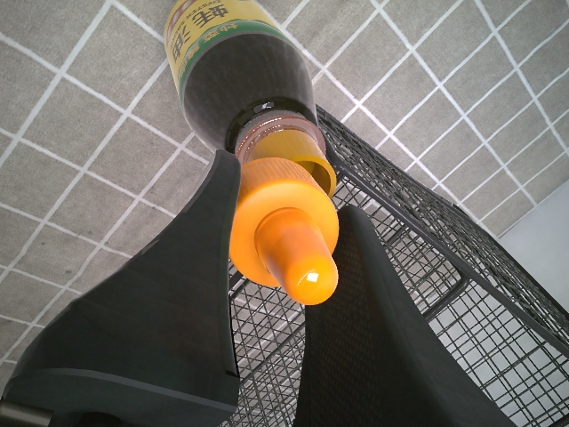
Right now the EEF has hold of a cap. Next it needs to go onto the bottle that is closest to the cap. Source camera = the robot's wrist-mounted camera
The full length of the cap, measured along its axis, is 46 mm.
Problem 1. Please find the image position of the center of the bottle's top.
[298, 190]
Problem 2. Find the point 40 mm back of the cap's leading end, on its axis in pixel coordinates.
[309, 274]
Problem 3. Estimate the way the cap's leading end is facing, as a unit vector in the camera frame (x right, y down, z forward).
[-0.25, -0.34, 0.91]
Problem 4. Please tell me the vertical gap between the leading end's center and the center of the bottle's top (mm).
5.8 mm
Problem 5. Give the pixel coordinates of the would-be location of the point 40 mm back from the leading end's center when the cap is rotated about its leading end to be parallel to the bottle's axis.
[314, 318]
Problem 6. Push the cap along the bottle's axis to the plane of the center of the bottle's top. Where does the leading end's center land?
[263, 198]
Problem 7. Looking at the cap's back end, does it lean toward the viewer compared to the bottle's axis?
yes
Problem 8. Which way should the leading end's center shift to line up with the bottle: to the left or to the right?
right
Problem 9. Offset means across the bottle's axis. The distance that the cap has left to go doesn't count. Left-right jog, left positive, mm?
-10.4 mm
